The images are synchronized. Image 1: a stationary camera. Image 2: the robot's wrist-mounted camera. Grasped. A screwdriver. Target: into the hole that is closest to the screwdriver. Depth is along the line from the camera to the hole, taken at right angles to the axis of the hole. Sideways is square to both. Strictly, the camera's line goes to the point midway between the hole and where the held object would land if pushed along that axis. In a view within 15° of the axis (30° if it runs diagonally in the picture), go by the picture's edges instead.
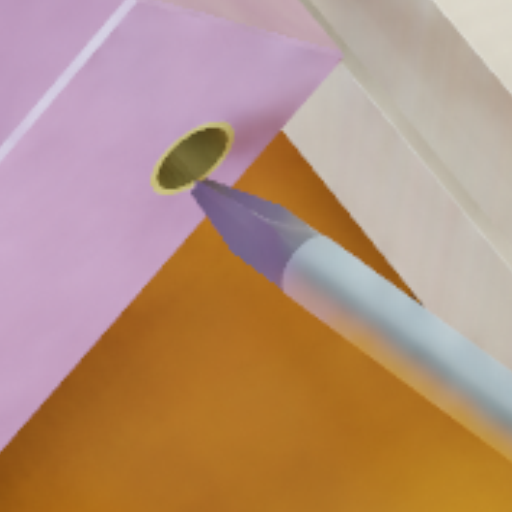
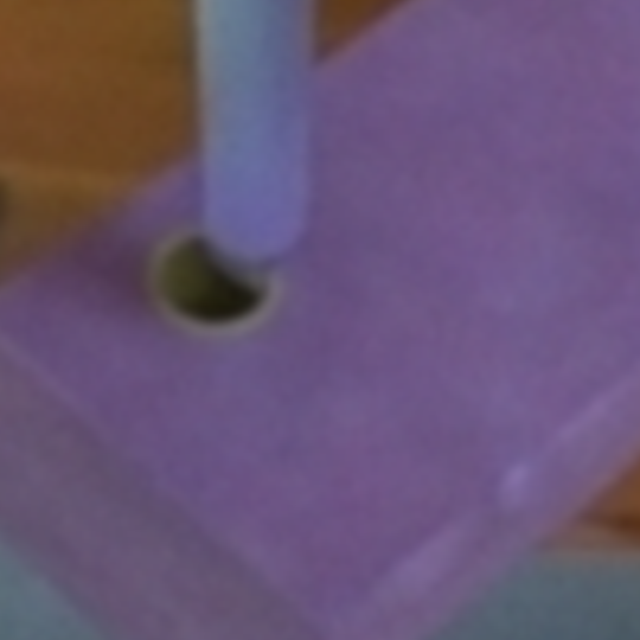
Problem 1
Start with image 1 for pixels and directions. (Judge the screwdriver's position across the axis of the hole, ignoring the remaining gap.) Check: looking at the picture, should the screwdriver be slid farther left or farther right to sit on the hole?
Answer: Farther right

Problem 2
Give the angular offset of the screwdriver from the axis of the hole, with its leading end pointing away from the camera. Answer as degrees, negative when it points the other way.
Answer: 7

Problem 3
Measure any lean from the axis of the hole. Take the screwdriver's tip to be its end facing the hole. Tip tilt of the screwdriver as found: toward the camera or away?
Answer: As found, the tip is tilted 7° away from the camera.

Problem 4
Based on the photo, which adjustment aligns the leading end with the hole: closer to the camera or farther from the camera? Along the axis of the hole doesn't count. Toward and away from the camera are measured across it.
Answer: farther

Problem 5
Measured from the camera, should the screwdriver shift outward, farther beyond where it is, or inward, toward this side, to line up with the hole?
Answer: Outward

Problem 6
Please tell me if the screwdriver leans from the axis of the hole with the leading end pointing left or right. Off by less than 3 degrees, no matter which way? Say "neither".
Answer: left

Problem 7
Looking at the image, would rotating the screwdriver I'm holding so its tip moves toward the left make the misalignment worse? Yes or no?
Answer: Yes

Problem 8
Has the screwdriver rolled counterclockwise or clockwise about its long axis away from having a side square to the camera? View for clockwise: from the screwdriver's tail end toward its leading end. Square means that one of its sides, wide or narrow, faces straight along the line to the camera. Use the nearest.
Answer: counterclockwise
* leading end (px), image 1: (198, 185)
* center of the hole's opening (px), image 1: (192, 158)
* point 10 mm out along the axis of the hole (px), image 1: (261, 243)
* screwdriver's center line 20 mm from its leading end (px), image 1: (368, 310)
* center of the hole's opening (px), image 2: (213, 280)
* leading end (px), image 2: (254, 281)
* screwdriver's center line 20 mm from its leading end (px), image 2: (255, 179)
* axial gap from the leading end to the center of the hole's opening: 4 mm
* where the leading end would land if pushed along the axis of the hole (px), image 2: (246, 306)
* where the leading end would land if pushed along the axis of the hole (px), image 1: (172, 154)
